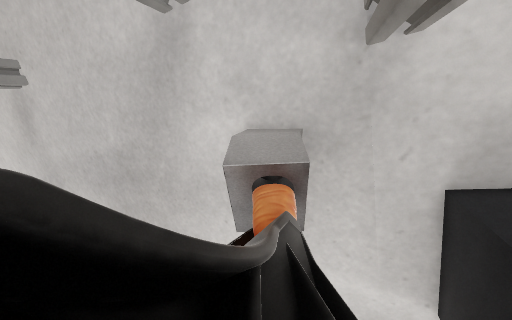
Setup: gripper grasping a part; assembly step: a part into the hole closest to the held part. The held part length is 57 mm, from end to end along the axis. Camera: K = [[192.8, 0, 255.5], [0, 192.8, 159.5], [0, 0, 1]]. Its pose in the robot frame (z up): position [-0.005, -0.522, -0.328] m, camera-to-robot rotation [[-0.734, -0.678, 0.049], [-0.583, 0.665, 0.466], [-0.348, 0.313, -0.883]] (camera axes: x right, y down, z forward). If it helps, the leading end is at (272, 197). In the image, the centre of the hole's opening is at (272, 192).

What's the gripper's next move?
It's lined up and straight, so push it straight in.

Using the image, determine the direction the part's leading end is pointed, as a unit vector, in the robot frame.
[0.41, -0.01, -0.91]

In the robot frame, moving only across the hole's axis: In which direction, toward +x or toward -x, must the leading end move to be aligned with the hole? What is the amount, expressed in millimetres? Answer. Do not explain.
0.3 mm +x

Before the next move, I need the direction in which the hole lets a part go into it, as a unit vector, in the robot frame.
[0.38, 0.00, -0.92]

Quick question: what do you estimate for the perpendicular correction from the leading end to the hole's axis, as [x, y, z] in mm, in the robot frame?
[0.3, 0.1, 0.1]
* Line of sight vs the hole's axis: 43°
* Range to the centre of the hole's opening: 14.8 cm
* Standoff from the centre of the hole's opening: 5.8 mm
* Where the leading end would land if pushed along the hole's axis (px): (272, 192)
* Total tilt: 2°
